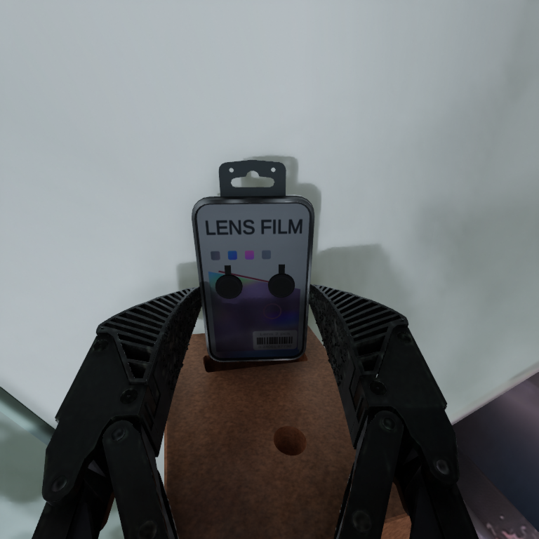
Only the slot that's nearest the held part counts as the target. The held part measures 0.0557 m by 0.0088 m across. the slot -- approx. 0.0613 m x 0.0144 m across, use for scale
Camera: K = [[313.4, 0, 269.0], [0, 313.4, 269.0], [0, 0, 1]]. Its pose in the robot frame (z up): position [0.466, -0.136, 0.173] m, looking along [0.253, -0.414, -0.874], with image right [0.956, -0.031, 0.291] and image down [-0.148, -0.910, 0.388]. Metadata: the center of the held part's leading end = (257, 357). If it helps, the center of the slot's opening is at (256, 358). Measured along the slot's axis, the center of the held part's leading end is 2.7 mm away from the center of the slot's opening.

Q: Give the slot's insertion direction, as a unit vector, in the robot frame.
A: [-0.14, -0.99, 0.00]
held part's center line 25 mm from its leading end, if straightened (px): (261, 319)
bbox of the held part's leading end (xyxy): [215, 351, 297, 363]
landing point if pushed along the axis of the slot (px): (256, 361)

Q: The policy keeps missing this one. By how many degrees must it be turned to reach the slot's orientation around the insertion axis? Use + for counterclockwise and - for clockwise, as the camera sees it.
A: 15°

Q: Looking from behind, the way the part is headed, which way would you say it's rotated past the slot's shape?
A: Clockwise.

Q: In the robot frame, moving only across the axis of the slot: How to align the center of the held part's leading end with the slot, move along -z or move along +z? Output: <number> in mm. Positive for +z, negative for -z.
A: -2.4

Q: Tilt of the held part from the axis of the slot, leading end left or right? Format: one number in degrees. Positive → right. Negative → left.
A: 6

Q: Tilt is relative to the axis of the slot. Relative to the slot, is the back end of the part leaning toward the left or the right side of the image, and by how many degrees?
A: Toward the left side, 6 degrees

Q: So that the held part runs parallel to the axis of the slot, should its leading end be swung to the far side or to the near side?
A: near side

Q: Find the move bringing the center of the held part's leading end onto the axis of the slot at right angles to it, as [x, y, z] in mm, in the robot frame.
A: [0.7, -0.1, -2.4]

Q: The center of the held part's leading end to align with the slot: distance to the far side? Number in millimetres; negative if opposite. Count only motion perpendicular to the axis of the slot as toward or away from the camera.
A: 2.5
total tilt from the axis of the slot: 8°
